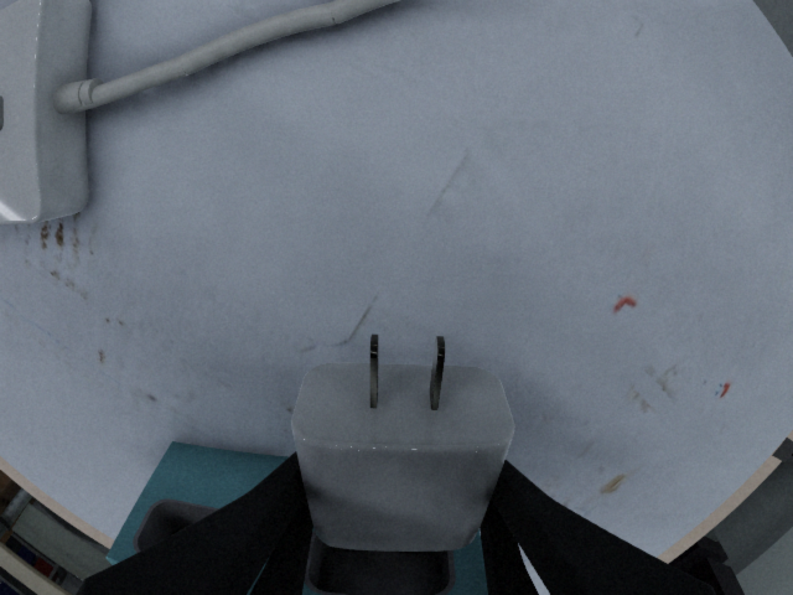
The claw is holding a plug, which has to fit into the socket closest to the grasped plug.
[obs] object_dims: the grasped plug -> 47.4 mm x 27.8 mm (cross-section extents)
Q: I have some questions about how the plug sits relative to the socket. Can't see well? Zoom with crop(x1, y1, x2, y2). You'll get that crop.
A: crop(160, 145, 610, 595)
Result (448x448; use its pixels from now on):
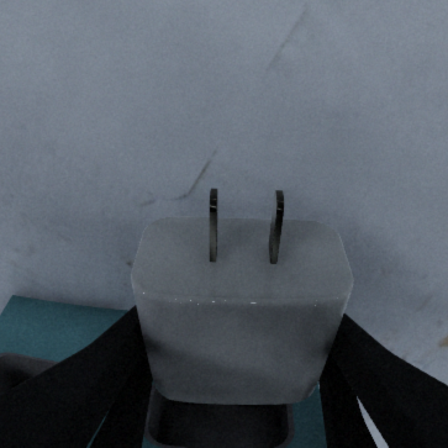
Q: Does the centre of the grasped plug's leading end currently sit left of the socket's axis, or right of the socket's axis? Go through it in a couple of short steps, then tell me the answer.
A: Leading end at x=235, y=368, socket at x=218, y=413
Gap along the axis ≈ 30.8 mm
Pushed straight in, it lands at x=234, y=414
Its miss has a component of 15.3 px right
Scale that way ≈ 2.8 px/mm
Offset = 15.3 / 2.8 = 5.5 mm
=> Right
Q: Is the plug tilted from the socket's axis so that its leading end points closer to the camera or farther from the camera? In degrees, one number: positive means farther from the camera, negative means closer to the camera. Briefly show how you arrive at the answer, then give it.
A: If it were straight, the plug would be seen about 35° from end-on
It's seen about 31° from end-on
Its tail end leans 35 - 31 = 4° closer to the camera, so its leading end points farther from the camera
=> +4
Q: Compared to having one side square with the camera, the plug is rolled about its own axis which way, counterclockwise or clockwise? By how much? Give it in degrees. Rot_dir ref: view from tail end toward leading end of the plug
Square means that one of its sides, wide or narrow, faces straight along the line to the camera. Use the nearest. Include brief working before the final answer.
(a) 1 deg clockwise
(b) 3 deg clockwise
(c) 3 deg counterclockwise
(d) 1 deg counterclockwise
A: Across its leading end, its midline runs from x=158, y=363 to x=311, y=367
Square to the camera, that would run from x=159, y=360 to x=311, y=370
So it's rolled about 3° counterclockwise
=> c
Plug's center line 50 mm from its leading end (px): x=243, y=249
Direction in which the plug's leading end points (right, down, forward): [-0.04, 0.88, 0.46]
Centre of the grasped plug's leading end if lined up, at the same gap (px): x=217, y=367
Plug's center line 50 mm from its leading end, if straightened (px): x=238, y=238
